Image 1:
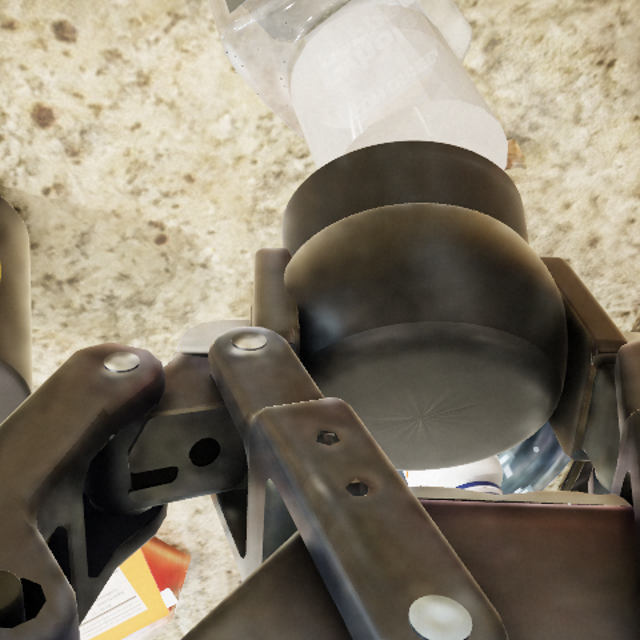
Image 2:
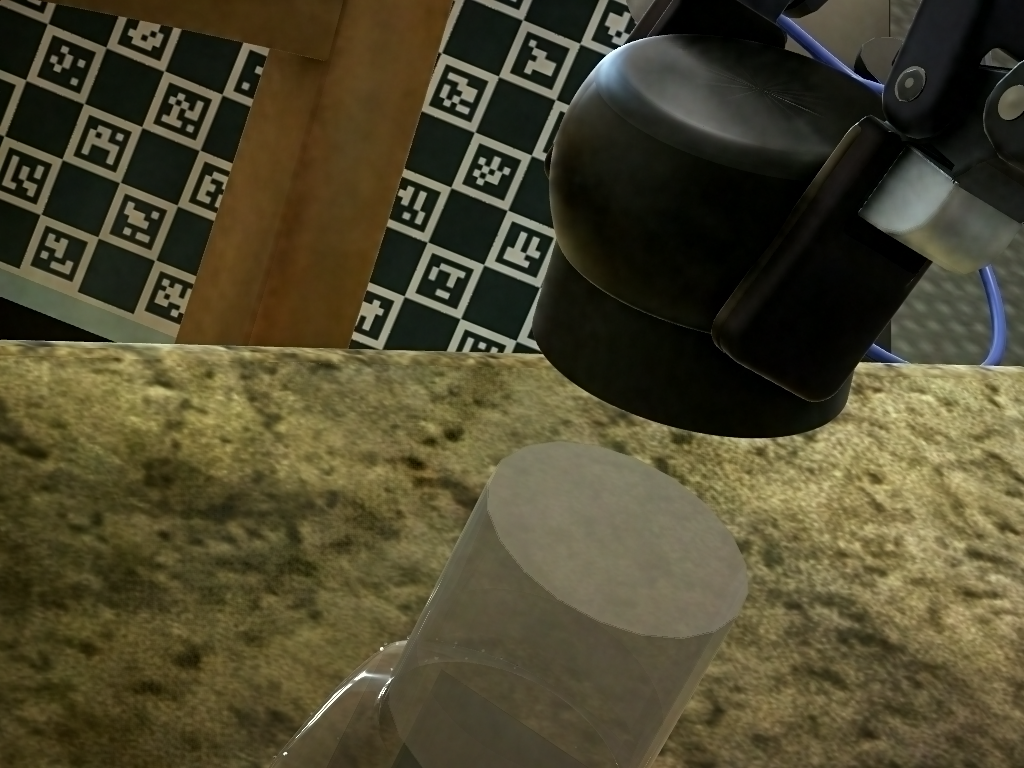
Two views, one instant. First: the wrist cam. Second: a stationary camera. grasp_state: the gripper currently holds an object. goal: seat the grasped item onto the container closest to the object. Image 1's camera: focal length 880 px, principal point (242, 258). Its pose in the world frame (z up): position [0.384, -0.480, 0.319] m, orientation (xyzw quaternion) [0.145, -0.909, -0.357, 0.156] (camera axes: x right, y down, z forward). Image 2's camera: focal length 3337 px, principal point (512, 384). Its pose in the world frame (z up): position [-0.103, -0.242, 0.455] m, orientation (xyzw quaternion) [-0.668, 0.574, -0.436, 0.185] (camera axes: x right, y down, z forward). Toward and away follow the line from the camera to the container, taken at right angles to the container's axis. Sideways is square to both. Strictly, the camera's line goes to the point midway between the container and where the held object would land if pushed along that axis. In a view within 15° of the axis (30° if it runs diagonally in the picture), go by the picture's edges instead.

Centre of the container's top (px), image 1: (419, 176)
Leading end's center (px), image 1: (400, 227)
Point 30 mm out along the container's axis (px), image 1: (466, 269)
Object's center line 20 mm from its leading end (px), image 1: (408, 307)
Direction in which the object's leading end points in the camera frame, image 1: [0.03, -0.76, 0.65]
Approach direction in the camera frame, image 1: [-0.18, -0.69, 0.70]
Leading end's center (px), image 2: (690, 358)
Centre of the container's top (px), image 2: (618, 536)
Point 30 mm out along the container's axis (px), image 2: (700, 384)
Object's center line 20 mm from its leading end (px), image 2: (721, 237)
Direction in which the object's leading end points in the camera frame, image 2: [-0.21, 0.87, 0.45]
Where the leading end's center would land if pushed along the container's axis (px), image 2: (627, 476)
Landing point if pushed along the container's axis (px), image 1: (367, 155)

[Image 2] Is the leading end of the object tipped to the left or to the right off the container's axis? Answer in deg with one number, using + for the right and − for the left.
12

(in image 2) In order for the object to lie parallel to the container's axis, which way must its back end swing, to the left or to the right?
Right

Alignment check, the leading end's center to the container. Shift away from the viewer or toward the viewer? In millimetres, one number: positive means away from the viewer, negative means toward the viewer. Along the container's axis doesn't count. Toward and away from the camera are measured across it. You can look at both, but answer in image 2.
-15.0

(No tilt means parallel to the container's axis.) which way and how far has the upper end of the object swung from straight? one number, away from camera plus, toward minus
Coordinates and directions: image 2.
+6°

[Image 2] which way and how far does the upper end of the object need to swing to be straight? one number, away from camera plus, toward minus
-6°

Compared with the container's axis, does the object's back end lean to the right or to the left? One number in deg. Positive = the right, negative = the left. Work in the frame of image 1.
-13
